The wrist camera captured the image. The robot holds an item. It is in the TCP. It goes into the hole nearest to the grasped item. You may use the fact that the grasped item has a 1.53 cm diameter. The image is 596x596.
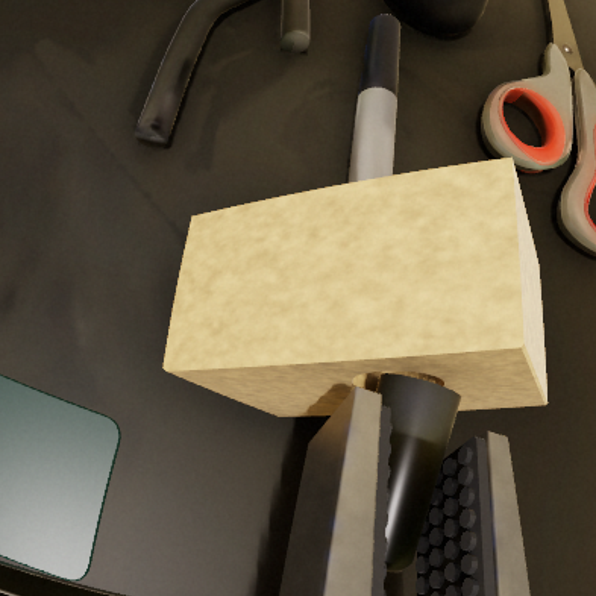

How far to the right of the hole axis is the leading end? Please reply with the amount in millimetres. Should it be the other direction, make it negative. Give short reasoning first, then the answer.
Leading end at [420, 386], hole at [398, 383]
Gap along the axis ≈ 2.1 mm
Pushed straight in, it lands at [421, 375]
Its miss has a component of 22.7 px to the right
Scale that way ≈ 5.28 px/mm
Offset = 22.7 / 5.28 = 4.3 mm
Final answer: 4.3

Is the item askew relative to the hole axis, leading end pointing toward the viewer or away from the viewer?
toward

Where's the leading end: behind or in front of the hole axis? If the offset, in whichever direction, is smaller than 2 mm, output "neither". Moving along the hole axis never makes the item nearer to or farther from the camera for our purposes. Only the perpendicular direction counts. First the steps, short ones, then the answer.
Leading end at [420, 386], hole at [398, 383]
Gap along the axis ≈ 2.1 mm
Pushed straight in, it lands at [421, 375]
Its miss has a component of 8.2 px toward the viewer
Scale that way ≈ 1.32 px/mm
Offset = 8.2 / 1.32 = 6.2 mm
Final answer: in front

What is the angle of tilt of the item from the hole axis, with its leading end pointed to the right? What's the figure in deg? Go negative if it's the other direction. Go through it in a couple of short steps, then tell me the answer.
Leading end at [420, 386]
20 mm back along its center line: [391, 492]
If it were straight, that would be at [419, 496]
The difference has a component of 28.3 px to the left
At about 5.67 px/mm, that's 28.3 / 5.67 = 5.0 mm
Its back end leans asin(5.0 / 20) = 14° that way, so its leading end points to the right
Final answer: 14
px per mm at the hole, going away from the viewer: 1.3
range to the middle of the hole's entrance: 10.8 cm
